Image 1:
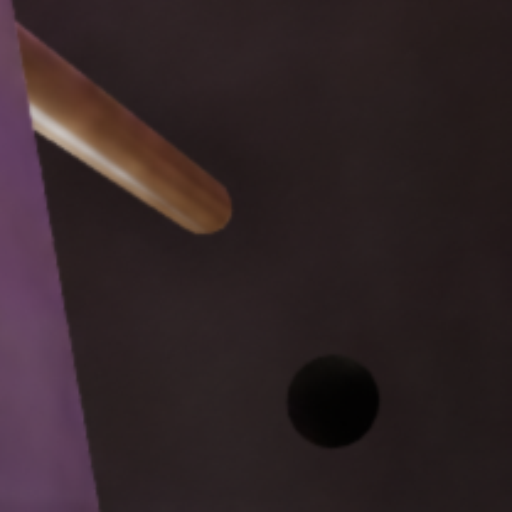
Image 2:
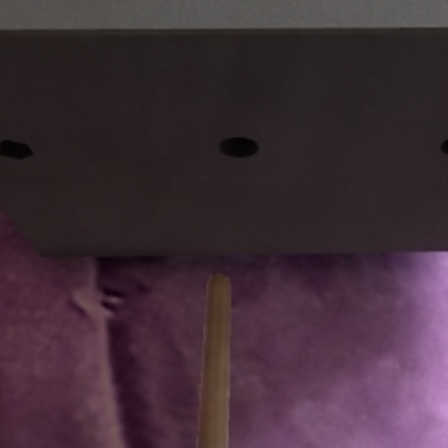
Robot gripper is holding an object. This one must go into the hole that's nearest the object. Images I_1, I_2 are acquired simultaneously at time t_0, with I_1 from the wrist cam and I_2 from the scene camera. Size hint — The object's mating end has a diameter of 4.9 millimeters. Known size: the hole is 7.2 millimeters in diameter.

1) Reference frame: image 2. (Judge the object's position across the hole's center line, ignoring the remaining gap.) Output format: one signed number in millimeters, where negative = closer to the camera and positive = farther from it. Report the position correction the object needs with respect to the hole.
-8.1
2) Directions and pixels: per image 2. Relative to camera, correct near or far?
Near
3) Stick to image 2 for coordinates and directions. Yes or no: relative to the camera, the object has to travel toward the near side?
Yes
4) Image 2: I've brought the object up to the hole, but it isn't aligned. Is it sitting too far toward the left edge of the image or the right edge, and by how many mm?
The left edge, 2.7 mm
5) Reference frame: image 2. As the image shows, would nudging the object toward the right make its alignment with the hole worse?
No
